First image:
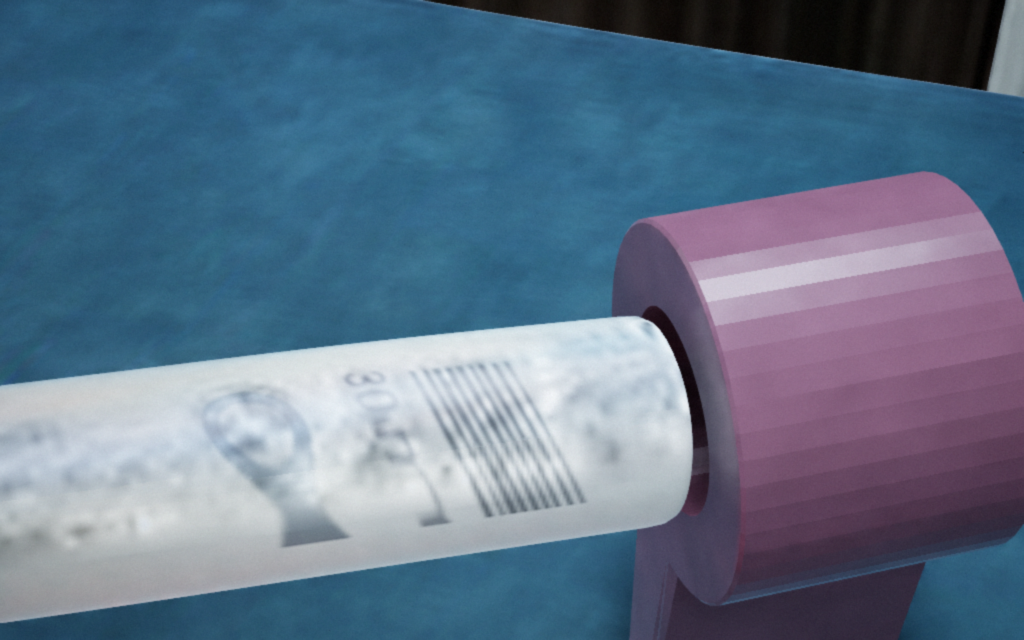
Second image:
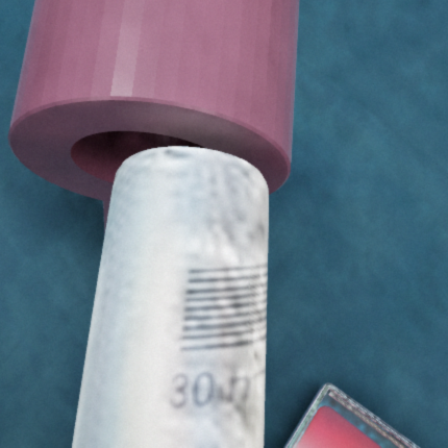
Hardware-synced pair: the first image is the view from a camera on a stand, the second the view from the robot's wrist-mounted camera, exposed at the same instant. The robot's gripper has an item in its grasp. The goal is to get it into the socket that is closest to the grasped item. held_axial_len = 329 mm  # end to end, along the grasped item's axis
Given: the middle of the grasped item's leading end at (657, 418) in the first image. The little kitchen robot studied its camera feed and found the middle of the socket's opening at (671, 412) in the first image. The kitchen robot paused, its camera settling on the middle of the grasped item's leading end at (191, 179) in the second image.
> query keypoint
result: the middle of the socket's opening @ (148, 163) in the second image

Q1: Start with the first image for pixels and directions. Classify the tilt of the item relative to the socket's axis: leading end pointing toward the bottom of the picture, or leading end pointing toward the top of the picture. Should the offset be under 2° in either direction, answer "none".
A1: Down
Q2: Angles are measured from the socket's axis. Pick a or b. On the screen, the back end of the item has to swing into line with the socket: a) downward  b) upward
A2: a
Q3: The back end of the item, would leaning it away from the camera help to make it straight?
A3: Yes
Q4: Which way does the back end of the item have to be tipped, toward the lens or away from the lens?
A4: Away from the lens
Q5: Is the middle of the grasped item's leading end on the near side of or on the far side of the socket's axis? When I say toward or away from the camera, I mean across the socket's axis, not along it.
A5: Near side
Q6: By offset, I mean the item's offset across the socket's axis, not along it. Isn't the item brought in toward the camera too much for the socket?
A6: Yes
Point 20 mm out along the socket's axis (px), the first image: (562, 433)
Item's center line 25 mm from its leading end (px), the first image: (515, 436)
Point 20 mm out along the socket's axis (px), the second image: (138, 241)
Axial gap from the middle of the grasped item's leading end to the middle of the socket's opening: 6.8 mm
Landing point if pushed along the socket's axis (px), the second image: (194, 152)
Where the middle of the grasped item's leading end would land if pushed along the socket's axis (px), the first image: (695, 411)
